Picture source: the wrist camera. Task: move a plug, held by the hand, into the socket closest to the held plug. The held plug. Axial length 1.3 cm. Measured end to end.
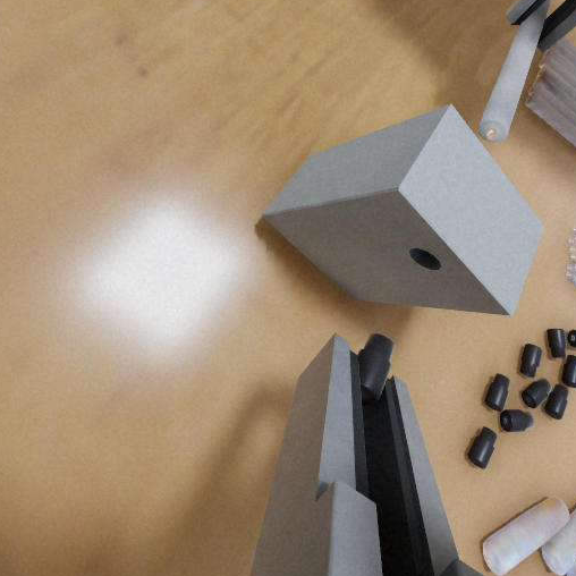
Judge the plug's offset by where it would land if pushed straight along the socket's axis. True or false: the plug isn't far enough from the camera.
True
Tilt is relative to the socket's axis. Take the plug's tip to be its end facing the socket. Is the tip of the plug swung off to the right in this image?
No.
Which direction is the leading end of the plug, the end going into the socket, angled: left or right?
left
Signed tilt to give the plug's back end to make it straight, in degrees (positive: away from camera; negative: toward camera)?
+12°
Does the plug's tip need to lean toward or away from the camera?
It needs to lean toward the camera.
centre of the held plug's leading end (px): x=381, y=342
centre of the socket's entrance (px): x=424, y=259
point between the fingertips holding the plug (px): x=353, y=383
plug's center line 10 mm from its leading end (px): x=365, y=382
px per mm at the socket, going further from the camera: 1.6
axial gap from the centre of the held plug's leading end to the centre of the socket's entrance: 25 mm
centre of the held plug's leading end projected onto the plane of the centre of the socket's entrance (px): x=426, y=256
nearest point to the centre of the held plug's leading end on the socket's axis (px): x=381, y=343
